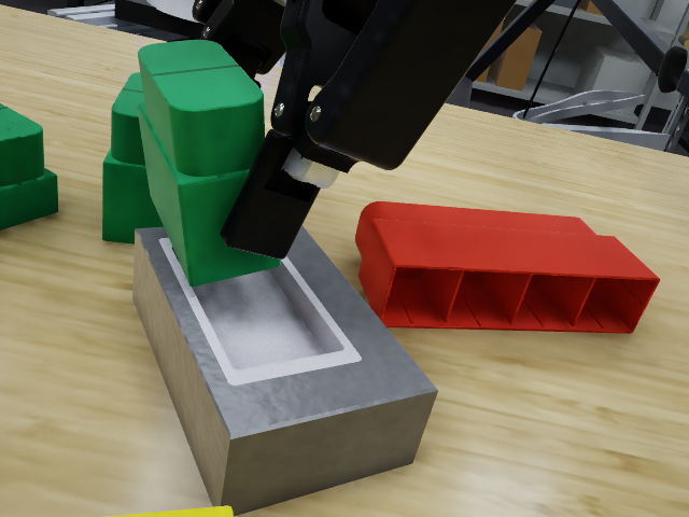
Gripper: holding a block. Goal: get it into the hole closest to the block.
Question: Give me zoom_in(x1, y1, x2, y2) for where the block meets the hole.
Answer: zoom_in(0, 60, 430, 490)
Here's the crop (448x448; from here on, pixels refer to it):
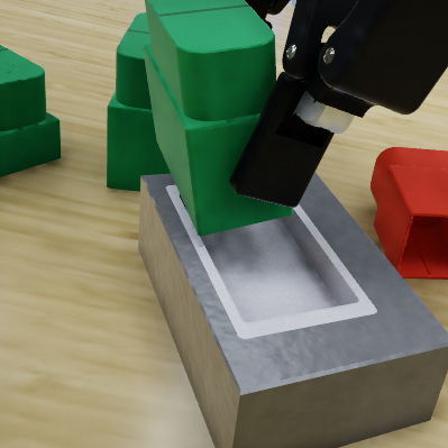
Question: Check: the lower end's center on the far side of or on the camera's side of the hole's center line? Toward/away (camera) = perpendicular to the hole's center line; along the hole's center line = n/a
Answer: Far side
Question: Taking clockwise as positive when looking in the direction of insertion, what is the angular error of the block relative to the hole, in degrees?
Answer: 2°
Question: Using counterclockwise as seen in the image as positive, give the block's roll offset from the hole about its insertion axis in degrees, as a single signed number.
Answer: -2
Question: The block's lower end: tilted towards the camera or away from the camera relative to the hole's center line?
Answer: Away
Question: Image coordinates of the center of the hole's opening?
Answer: (262, 244)
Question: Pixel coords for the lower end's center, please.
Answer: (220, 174)
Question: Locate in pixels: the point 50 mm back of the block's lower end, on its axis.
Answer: (207, 37)
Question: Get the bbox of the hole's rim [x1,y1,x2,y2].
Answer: [178, 185, 360, 323]
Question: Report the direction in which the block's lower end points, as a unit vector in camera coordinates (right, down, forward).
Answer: [-0.04, 0.81, 0.59]
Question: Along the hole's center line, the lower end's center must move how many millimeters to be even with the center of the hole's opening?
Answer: 6.4 mm
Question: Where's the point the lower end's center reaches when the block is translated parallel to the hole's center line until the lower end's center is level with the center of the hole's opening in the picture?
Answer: (218, 190)
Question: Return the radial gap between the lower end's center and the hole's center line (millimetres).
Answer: 34.2 mm
